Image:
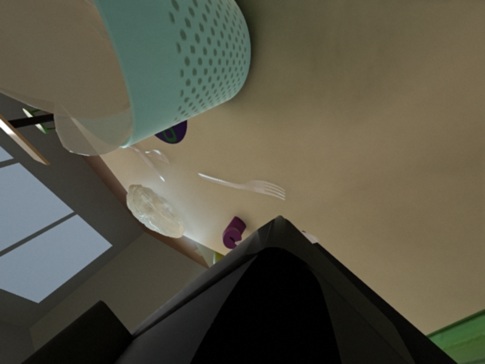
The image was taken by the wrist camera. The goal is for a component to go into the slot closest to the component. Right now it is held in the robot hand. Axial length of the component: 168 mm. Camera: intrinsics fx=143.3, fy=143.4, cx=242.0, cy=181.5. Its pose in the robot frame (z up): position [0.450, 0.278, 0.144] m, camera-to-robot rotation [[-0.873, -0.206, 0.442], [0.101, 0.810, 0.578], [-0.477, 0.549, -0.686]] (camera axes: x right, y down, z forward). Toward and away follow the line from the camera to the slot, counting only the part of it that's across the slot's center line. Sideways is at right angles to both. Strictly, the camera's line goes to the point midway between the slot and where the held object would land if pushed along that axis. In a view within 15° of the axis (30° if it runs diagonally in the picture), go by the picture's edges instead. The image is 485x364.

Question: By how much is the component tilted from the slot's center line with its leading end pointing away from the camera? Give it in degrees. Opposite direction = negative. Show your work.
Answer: Leading end at (236, 245)
50 mm back along its center line: (245, 243)
If it were straight, that would be at (244, 262)
The difference has a component of 14.8 px toward the camera
At about 0.83 px/mm, that's 14.8 / 0.83 = 17.8 mm
Its tail end leans asin(17.8 / 50) = 21° that way, so its leading end points away from the camera
Answer: 21

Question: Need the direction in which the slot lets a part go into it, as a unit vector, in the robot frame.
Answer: [0.61, 0.56, -0.55]

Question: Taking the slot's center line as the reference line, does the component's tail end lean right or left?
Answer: right

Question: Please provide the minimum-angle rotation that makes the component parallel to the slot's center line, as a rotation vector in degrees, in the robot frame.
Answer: [-19, 7, -13]

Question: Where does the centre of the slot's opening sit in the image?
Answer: (232, 239)

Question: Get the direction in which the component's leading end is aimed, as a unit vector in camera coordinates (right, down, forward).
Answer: [-0.24, 0.42, 0.87]

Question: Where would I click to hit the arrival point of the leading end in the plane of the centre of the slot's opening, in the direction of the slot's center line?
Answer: (234, 239)
